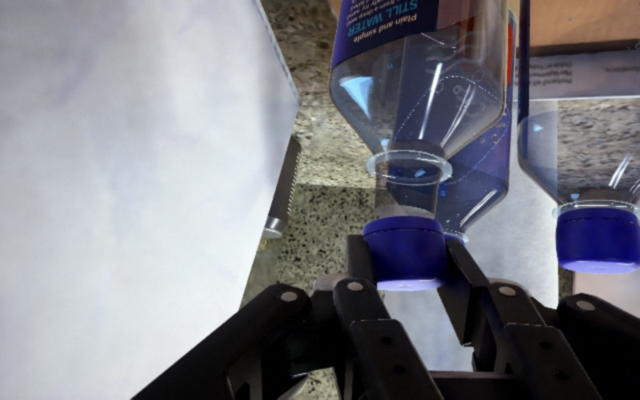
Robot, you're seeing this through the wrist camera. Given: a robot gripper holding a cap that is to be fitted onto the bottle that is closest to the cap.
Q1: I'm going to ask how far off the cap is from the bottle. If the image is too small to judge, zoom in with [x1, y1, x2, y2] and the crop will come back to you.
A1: [310, 160, 450, 300]
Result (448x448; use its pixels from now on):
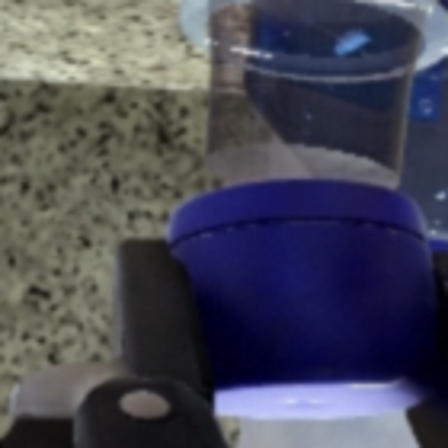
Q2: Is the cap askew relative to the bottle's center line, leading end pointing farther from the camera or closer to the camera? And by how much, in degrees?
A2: Farther, 1°
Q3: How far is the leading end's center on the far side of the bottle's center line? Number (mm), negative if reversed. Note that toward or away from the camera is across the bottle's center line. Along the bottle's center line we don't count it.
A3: -1.5
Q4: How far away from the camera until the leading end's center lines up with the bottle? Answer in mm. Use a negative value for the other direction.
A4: 1.5
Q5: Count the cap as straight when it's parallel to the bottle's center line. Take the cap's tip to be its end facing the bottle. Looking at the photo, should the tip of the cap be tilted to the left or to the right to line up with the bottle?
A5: To the right.
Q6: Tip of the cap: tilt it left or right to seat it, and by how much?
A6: Right by 8°
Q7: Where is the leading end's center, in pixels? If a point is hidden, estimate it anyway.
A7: (293, 214)
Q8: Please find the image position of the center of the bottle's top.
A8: (300, 174)
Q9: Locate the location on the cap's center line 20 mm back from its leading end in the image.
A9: (301, 386)
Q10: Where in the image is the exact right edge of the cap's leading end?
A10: (422, 211)
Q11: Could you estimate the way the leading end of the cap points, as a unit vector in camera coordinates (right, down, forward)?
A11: [0.01, -0.94, 0.33]
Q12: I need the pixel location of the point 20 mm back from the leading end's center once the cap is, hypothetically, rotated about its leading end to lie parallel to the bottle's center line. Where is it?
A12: (276, 385)
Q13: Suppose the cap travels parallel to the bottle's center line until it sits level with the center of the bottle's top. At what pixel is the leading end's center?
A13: (297, 170)
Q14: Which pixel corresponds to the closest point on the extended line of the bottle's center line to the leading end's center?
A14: (295, 218)
